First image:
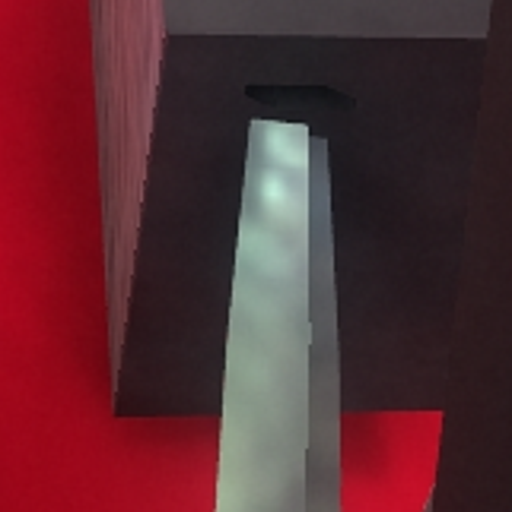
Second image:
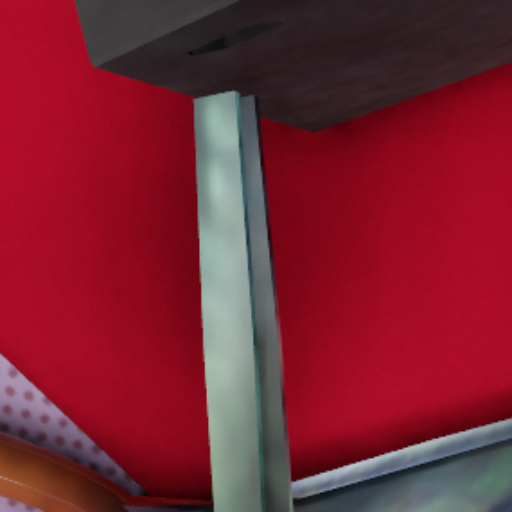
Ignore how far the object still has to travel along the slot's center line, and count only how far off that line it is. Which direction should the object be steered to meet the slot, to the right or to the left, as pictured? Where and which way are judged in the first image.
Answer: It should be steered to the right.
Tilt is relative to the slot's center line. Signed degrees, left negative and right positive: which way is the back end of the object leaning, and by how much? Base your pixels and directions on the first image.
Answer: -6°
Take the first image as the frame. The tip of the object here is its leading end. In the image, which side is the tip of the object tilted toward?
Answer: Right
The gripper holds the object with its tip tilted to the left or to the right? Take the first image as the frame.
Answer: The tip is tilted to the right.
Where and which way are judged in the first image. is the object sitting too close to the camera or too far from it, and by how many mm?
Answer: too close to the camera, 2 mm
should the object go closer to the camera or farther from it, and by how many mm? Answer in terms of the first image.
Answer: farther from the camera, 2 mm
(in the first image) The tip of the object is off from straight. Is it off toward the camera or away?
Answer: away
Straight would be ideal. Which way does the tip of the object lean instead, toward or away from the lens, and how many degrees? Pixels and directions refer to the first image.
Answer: Away from the lens, 7°
